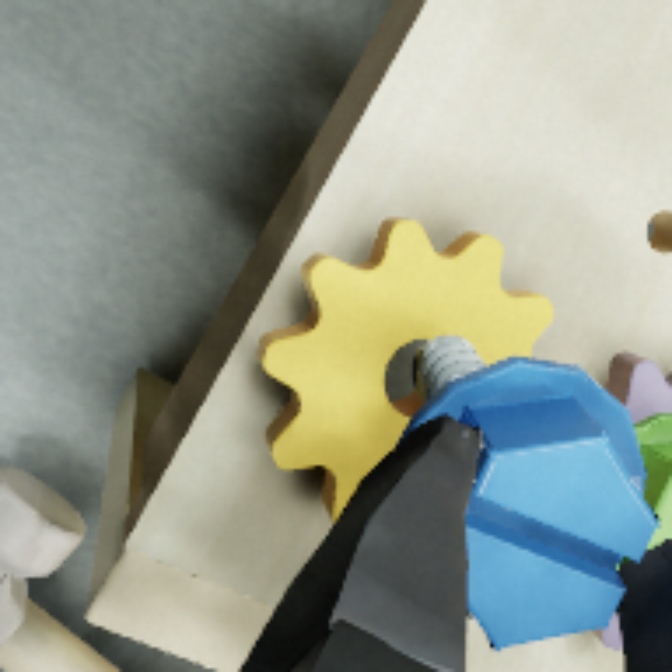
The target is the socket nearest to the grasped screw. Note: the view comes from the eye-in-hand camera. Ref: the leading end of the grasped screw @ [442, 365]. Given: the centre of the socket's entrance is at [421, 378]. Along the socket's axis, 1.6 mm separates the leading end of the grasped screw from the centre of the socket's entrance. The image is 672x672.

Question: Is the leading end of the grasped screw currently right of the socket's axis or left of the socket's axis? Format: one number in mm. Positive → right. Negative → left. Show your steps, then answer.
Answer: Leading end at [442, 365], socket at [421, 378]
Gap along the axis ≈ 1.6 mm
Pushed straight in, it lands at [439, 364]
Its miss has a component of 17.9 px right
Scale that way ≈ 5.53 px/mm
Offset = 17.9 / 5.53 = 3.2 mm
=> 3.2

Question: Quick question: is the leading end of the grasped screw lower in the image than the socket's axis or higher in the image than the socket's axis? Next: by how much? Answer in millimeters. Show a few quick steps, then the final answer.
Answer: Leading end at [442, 365], socket at [421, 378]
Gap along the axis ≈ 1.6 mm
Pushed straight in, it lands at [439, 364]
Its miss has a component of 12.6 px up in the image
Scale that way ≈ 5.86 px/mm
Offset = 12.6 / 5.86 = 2.2 mm
=> 2.2 mm higher

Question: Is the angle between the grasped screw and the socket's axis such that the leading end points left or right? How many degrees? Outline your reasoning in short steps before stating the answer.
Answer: Leading end at [442, 365]
50 mm back along its center line: [531, 513]
If it were straight, that would be at [569, 450]
The difference has a component of 36.0 px left
At about 7.55 px/mm, that's 36.0 / 7.55 = 4.8 mm
Its tail end leans asin(4.8 / 50) = 6° that way, so its leading end points right
=> 6° right

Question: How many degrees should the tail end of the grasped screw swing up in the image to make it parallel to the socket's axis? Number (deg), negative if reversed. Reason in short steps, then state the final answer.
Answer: Leading end at [442, 365]
50 mm back along its center line: [531, 513]
If it were straight, that would be at [569, 450]
The difference has a component of 60.4 px down in the image
At about 8.43 px/mm, that's 60.4 / 8.43 = 7.2 mm
Its tail end leans asin(7.2 / 50) = 8° that way, so its leading end points up in the image
=> 8
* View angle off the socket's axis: 21°
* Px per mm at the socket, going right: 5.6
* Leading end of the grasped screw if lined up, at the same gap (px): [424, 380]
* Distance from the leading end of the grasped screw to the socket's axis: 3.9 mm
